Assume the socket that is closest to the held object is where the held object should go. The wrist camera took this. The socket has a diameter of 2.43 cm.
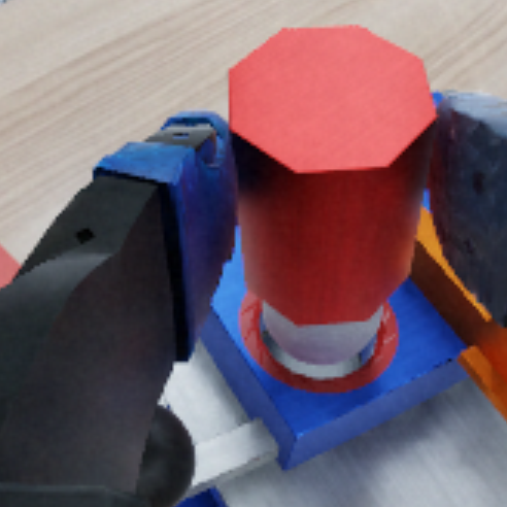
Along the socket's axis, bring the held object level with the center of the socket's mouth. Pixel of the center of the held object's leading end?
[317, 334]
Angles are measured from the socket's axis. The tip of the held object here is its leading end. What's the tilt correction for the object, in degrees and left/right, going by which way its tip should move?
7° left
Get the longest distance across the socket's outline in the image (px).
126
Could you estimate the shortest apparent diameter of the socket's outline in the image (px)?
100
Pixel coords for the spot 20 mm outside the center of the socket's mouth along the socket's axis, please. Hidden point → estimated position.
[338, 263]
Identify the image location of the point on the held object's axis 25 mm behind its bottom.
[324, 249]
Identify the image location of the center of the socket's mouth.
[319, 324]
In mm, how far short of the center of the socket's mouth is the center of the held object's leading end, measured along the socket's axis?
5.0 mm
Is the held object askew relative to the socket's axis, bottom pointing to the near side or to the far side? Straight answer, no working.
Far side
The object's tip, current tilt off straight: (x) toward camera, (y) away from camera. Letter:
y
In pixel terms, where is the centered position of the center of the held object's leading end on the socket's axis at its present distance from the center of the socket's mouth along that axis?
[324, 310]
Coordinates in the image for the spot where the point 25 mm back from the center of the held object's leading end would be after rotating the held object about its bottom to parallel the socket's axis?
[347, 238]
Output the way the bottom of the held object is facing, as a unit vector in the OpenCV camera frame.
[0.01, 0.71, 0.71]
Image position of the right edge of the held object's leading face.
[373, 332]
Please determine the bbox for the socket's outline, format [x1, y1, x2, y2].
[257, 275, 381, 377]
